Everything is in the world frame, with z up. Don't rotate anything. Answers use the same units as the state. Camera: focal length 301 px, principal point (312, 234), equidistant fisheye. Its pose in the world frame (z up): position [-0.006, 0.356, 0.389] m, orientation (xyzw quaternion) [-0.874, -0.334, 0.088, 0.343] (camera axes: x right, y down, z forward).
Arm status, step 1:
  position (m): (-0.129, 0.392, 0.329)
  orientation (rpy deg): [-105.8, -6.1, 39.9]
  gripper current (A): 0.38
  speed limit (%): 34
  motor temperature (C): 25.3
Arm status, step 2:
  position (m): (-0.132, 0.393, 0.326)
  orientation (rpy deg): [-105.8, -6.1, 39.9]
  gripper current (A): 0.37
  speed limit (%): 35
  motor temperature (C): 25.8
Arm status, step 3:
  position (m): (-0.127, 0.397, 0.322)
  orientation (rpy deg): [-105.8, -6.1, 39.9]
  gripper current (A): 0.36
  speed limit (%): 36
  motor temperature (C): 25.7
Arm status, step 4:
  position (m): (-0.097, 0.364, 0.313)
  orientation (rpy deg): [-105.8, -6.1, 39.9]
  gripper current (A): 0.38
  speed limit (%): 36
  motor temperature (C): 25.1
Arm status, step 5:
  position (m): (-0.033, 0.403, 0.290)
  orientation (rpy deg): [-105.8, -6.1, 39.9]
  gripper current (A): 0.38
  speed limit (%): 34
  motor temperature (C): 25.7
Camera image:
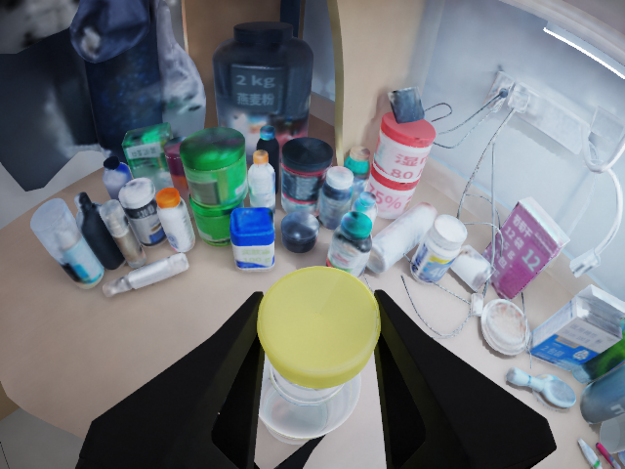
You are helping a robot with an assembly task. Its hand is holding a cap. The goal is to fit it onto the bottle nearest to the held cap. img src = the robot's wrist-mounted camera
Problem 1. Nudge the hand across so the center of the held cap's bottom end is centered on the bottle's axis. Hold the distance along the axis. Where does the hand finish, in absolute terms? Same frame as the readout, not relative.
(-0.035, 0.405, 0.290)

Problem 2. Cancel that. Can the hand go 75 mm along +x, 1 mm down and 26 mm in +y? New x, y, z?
(0.042, 0.429, 0.289)

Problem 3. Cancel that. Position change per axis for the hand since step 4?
(0.064, 0.039, -0.023)
